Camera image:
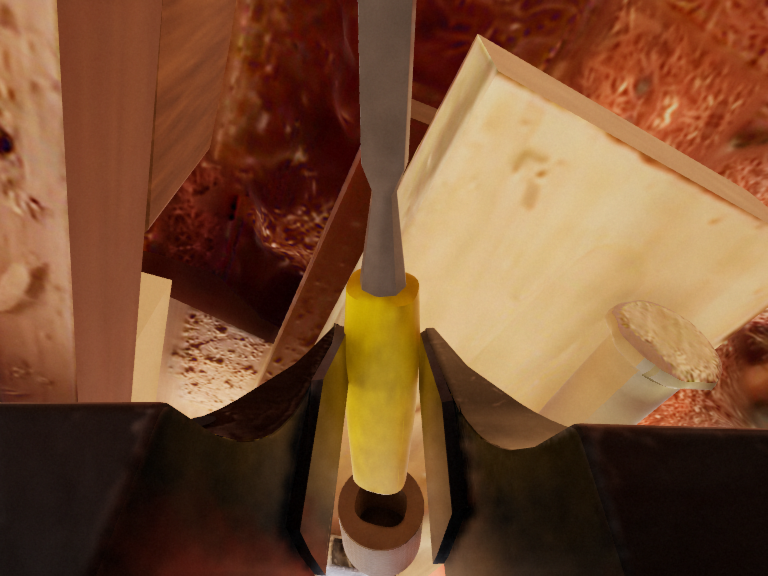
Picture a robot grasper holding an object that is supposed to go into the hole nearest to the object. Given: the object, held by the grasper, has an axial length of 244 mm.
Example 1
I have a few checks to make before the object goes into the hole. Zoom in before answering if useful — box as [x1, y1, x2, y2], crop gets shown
[220, 276, 520, 576]
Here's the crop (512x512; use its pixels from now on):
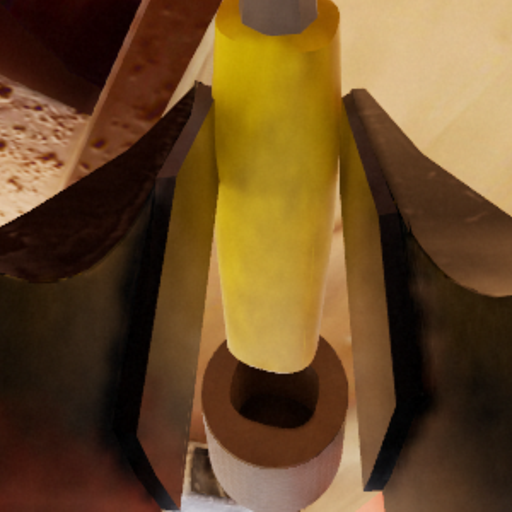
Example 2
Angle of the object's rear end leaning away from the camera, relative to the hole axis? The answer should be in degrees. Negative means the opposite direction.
0
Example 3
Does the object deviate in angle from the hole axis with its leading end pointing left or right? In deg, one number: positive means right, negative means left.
-1
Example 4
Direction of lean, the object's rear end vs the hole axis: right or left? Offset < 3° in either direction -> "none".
none
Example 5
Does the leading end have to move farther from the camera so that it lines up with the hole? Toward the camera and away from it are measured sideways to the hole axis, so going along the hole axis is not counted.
Yes
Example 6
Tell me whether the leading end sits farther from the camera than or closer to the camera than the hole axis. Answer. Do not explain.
Closer
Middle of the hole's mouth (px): (274, 388)
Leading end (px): (272, 346)
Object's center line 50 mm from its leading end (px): (274, 234)
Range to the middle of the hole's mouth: 25.2 cm
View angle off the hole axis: 24°
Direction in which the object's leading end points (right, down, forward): [-0.01, 0.76, 0.65]
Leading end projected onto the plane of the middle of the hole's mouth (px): (274, 410)
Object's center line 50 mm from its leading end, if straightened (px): (270, 232)
